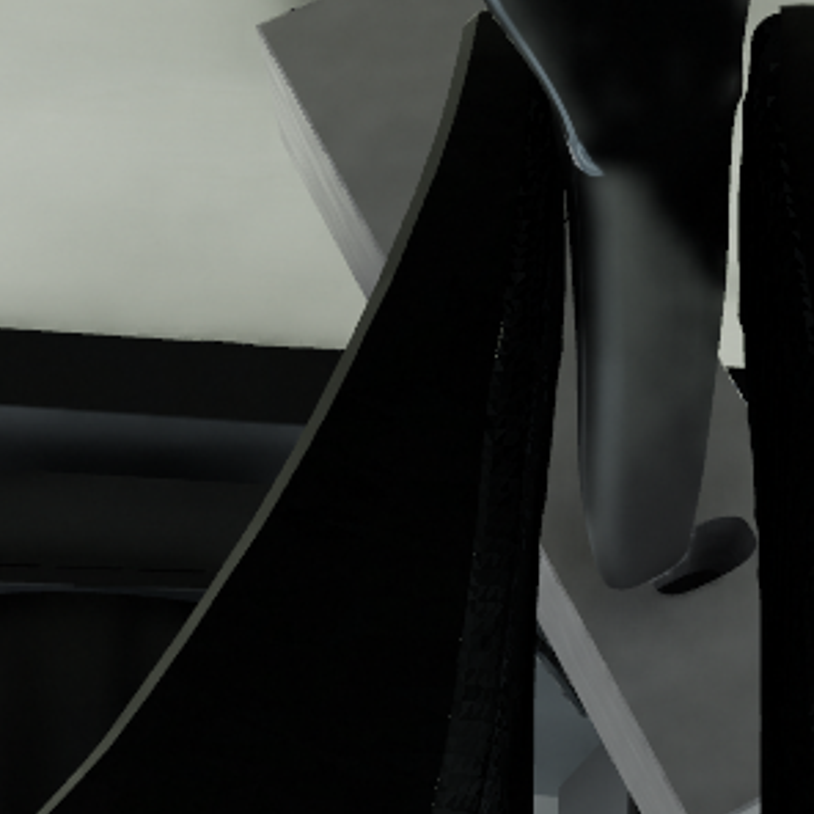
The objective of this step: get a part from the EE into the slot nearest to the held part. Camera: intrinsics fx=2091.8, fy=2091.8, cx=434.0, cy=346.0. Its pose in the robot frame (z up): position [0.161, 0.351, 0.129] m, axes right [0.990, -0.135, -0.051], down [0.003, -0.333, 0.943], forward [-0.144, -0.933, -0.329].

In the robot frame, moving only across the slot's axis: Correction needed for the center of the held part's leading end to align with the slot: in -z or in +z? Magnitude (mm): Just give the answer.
-z, 2.1 mm
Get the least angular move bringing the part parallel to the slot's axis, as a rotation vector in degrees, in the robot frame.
[0, 0, -4]
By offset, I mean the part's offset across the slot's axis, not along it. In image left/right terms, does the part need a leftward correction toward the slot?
No
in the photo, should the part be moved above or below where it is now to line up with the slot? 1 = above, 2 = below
1
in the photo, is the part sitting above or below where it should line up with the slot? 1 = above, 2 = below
2
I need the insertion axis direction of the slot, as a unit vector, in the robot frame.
[-0.11, -0.99, 0.00]
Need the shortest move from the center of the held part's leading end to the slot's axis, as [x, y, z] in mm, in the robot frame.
[6.5, -0.7, -2.1]
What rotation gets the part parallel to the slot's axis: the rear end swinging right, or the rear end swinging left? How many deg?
right, 4°
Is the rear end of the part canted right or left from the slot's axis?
left
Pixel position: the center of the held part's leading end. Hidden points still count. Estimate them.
(642, 560)
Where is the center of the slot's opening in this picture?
(701, 554)
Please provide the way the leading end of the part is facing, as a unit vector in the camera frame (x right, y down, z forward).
[0.09, 0.33, 0.94]
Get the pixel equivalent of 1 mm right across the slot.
9.4
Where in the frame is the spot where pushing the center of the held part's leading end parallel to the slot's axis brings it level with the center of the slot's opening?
(639, 571)
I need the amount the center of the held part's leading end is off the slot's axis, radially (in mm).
6.8 mm
